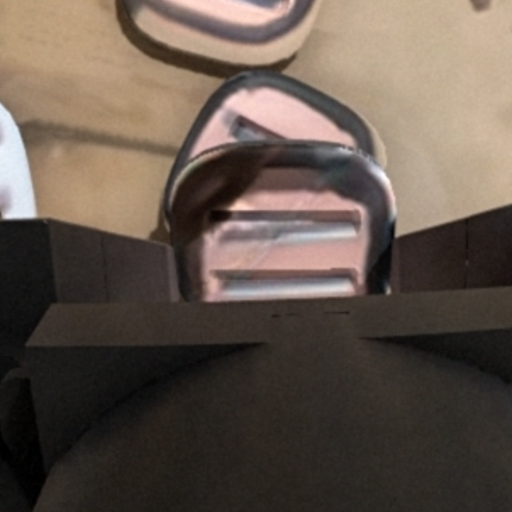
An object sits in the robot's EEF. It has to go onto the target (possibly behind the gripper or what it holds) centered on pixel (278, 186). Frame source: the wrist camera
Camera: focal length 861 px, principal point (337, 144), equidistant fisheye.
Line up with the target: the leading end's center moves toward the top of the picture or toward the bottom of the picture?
up
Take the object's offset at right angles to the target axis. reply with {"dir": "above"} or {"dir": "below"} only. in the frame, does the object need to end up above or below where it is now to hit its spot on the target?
{"dir": "above"}
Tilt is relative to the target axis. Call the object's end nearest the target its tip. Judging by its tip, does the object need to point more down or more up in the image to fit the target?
down
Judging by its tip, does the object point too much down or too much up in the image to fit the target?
up
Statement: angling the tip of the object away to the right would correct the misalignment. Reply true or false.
false
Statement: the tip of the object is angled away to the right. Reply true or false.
true
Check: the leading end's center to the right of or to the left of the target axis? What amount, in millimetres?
1.4 mm left
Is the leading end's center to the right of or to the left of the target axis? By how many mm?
1.4 mm left
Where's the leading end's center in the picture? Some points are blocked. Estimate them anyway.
(282, 233)
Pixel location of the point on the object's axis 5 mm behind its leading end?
(282, 247)
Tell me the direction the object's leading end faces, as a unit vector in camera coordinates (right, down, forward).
[-0.06, -0.47, 0.88]
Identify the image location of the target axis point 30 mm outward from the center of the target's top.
(308, 196)
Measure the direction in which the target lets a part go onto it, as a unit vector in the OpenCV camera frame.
[-0.25, -0.02, 0.97]
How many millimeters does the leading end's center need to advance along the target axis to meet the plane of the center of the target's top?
Unclear when looking along the axis: probably 2 to 22 mm. A look from the side would help.
